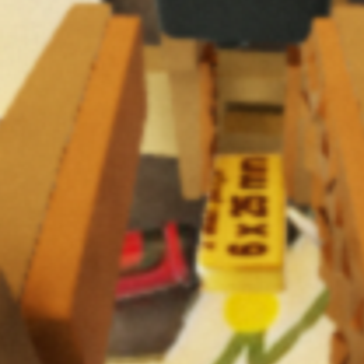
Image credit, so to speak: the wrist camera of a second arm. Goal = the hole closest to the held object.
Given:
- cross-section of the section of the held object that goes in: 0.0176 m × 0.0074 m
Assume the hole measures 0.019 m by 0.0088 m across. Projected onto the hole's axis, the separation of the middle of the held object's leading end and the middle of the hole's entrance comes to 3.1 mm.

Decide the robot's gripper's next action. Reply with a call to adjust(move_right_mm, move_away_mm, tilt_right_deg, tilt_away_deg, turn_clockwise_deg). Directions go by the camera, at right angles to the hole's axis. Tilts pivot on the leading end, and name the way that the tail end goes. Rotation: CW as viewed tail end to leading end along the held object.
adjust(2.0, -11.3, 1, -1, 5)
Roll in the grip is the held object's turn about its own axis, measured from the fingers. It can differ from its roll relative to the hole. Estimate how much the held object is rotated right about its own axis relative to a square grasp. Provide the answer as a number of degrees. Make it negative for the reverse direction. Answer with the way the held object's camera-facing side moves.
-4
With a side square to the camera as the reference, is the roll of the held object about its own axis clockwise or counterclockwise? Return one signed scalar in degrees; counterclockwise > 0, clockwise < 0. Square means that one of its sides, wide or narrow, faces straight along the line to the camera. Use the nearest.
+7
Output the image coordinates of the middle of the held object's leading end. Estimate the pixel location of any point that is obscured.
(250, 163)
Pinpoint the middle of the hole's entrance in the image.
(261, 118)
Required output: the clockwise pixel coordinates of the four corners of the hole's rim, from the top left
(223, 100), (302, 104), (299, 136), (222, 132)
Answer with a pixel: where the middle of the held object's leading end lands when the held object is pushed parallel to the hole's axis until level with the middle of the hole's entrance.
(251, 157)
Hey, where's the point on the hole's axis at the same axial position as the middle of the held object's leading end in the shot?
(261, 124)
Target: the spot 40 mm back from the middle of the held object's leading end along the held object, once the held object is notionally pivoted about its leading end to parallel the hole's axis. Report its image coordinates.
(241, 271)
